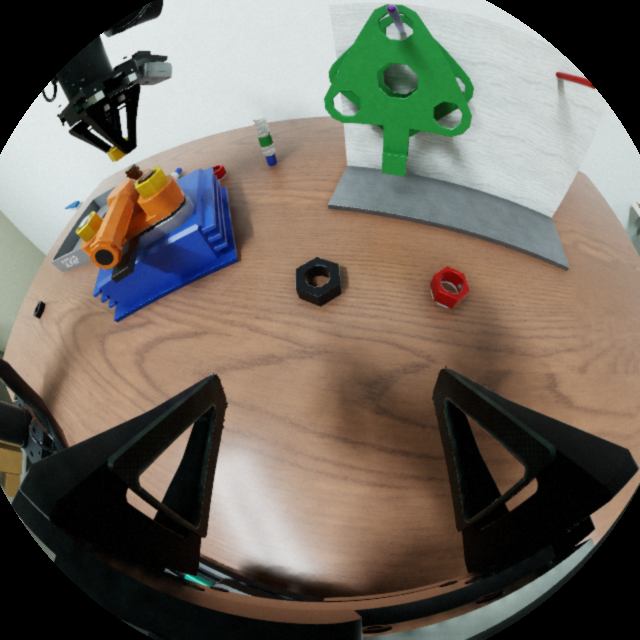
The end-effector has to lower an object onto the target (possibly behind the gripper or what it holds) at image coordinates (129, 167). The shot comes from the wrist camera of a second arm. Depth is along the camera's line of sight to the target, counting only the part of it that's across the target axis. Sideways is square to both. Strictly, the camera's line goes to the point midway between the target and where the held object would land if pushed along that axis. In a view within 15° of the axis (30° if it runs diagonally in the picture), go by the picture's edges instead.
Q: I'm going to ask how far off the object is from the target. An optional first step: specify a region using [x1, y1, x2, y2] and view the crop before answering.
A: [80, 110, 180, 210]
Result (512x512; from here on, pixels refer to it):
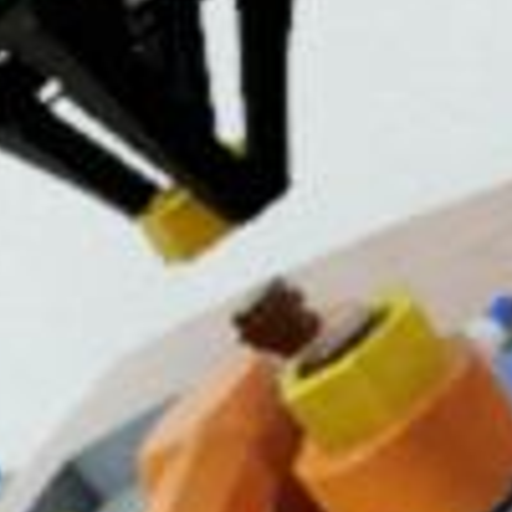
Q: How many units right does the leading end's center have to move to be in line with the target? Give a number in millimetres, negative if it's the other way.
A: -2.9
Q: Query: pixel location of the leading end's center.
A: x=224, y=226
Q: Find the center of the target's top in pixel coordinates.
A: x=254, y=295
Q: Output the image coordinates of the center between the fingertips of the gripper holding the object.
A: x=232, y=218
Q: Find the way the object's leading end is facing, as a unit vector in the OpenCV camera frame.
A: [0.07, 0.41, 0.91]
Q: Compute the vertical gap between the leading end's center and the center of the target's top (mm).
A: 20.1 mm
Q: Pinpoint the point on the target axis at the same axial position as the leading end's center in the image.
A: x=214, y=234
